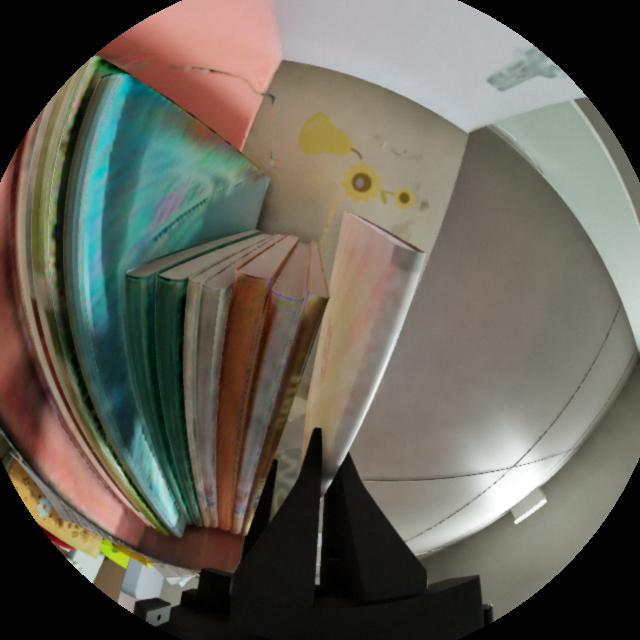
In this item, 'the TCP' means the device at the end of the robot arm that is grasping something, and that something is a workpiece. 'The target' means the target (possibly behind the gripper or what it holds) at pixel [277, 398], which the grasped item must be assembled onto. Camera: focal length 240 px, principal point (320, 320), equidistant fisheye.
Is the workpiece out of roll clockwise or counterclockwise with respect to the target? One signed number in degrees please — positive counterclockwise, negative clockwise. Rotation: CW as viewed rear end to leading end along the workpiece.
5
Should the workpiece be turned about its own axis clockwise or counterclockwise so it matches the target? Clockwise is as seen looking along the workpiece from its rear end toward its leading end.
Clockwise
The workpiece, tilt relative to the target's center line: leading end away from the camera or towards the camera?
Away
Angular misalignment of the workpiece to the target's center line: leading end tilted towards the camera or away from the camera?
Away
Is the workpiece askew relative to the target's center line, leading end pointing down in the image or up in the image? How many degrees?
Down, 4°
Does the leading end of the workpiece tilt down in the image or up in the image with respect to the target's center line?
Down
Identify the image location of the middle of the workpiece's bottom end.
(318, 382)
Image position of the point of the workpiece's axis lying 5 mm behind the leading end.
(325, 383)
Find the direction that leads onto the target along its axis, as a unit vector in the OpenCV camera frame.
[-0.95, -0.27, -0.15]
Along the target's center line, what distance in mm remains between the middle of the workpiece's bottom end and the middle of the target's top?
23.6 mm
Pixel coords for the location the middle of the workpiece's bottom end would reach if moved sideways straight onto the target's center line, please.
(307, 405)
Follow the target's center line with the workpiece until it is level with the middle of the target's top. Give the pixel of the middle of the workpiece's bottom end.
(284, 374)
